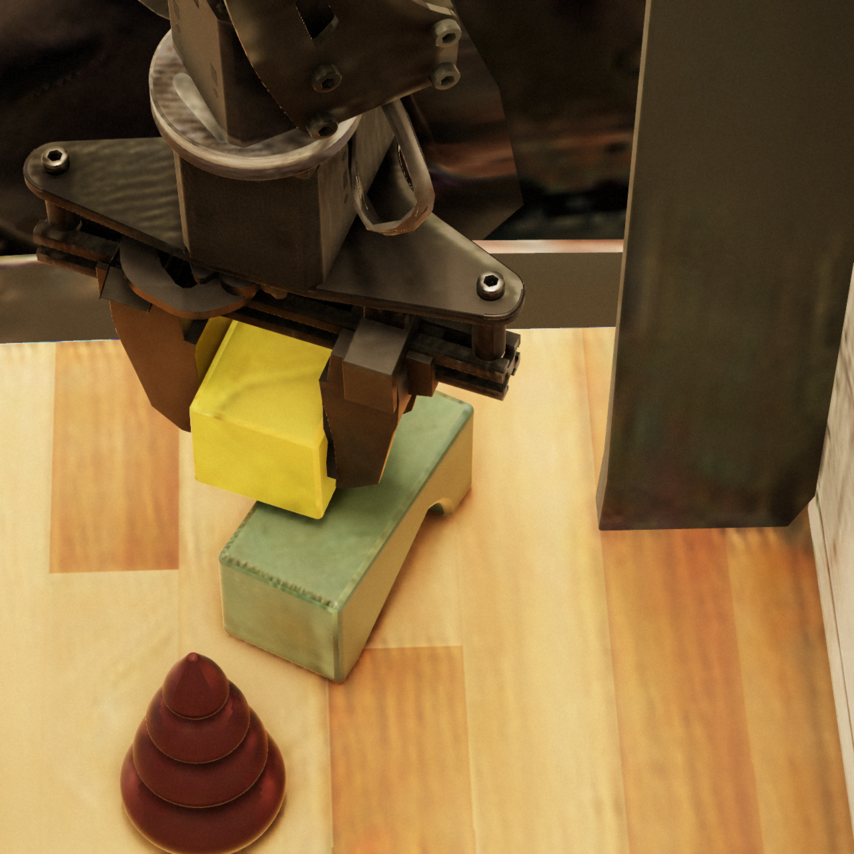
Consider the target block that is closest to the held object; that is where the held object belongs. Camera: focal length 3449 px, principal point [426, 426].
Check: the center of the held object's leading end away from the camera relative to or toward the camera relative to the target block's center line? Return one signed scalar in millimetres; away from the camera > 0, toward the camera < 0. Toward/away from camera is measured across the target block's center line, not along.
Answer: 5.0
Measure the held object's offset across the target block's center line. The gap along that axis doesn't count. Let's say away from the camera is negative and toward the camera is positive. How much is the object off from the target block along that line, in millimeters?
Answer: -5.0 mm
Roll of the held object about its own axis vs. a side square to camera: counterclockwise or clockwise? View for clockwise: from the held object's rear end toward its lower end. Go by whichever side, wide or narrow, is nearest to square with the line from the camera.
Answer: Clockwise
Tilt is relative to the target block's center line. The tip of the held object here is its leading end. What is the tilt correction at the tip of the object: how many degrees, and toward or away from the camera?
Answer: 4° toward the camera
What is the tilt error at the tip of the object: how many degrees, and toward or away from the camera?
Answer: 4° away from the camera
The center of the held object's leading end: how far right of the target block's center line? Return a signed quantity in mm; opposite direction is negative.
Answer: -13.6
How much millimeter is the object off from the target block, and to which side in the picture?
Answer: 13.6 mm to the left
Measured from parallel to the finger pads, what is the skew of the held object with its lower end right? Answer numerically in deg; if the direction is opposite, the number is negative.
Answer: 0
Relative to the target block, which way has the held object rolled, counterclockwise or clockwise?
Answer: Counterclockwise
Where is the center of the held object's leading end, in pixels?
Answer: [283, 447]
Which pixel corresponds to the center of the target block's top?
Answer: [348, 478]
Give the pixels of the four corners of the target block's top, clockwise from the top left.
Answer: [356, 353], [476, 403], [339, 610], [214, 555]
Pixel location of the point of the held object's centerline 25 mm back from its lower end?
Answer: [277, 381]
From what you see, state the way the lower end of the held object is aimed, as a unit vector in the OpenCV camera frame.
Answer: [0.01, 0.55, 0.83]
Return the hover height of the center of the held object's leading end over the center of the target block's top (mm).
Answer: 4.8 mm
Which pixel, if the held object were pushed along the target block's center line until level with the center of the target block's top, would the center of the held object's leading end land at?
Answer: [283, 461]
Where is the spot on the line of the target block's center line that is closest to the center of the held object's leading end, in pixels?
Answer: [347, 464]
